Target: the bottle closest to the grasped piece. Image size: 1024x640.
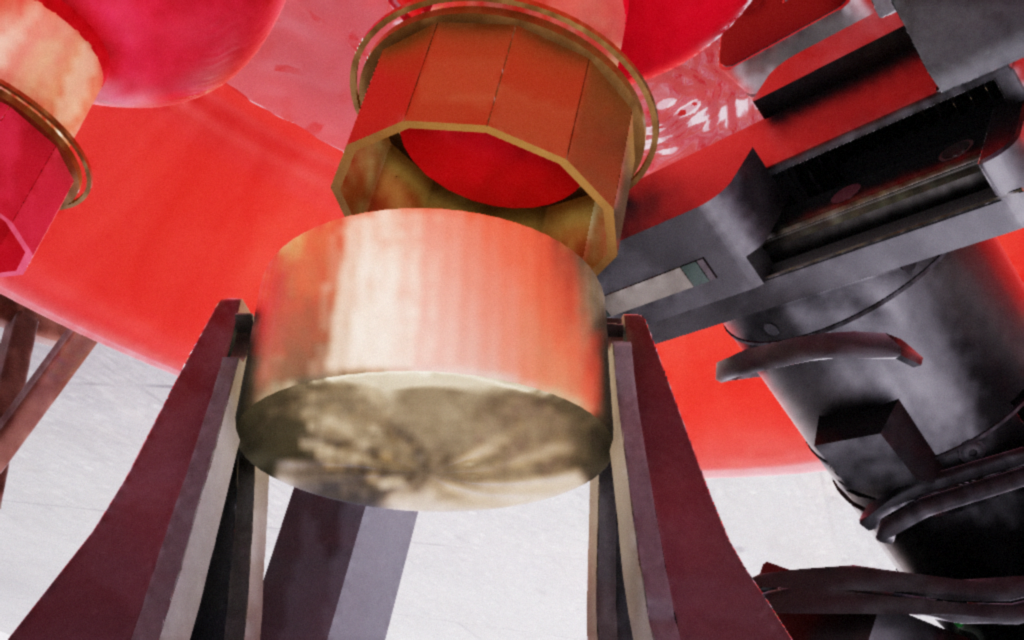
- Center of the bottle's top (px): (473, 222)
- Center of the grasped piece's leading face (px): (434, 306)
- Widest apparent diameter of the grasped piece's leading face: 344 px
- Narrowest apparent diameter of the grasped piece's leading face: 172 px
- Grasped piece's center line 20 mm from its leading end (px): (427, 439)
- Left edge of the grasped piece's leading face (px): (260, 287)
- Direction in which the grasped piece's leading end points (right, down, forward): [0.01, -0.87, 0.49]
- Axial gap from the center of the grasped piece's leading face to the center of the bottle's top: 13 mm
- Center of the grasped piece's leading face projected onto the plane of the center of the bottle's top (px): (455, 233)
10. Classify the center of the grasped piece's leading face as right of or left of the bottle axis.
Left
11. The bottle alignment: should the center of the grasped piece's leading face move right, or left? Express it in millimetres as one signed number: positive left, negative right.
-2
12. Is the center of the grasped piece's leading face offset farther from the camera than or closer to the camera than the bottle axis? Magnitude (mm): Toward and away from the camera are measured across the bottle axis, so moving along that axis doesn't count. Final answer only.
Farther, 4 mm
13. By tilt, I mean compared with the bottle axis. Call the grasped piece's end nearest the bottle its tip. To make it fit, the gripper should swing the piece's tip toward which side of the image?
Right
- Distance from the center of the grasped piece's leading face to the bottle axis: 4 mm
